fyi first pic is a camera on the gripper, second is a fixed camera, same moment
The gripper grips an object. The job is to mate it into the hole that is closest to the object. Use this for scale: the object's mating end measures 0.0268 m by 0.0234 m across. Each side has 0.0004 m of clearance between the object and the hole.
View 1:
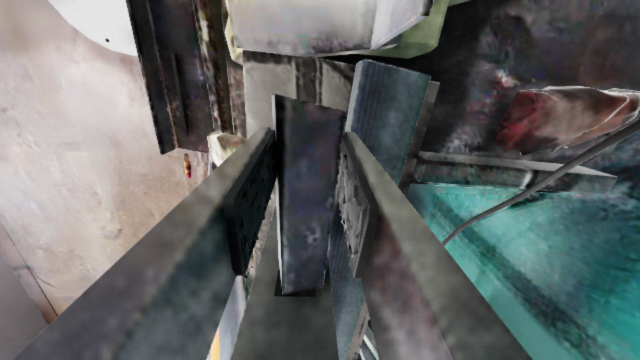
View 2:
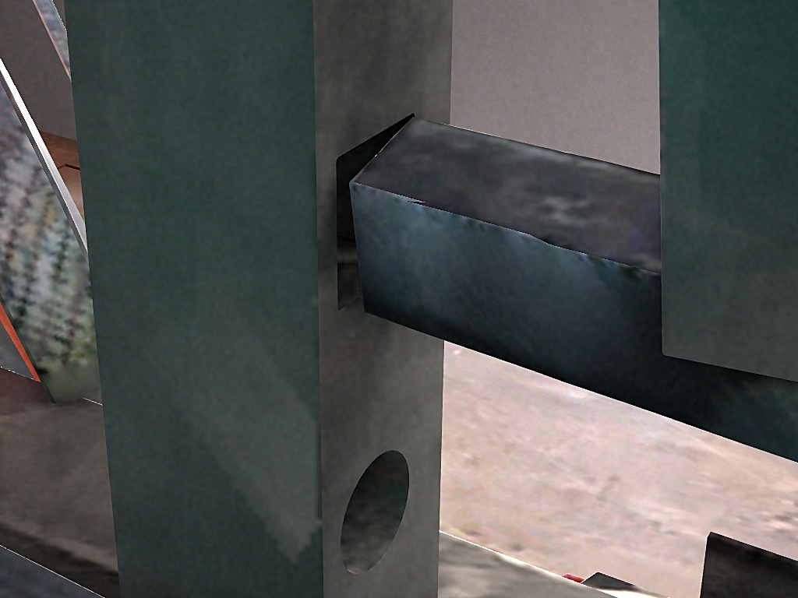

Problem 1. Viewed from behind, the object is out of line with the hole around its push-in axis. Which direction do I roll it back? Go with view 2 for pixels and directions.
Clockwise
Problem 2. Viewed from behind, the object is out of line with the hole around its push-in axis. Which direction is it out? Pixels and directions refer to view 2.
Counterclockwise
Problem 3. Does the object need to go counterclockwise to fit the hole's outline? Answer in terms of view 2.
No
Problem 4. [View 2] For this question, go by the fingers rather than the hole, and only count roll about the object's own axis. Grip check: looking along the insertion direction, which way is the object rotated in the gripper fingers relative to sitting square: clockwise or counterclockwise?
Counterclockwise
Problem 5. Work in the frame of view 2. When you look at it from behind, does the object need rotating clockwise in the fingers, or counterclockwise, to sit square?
clockwise
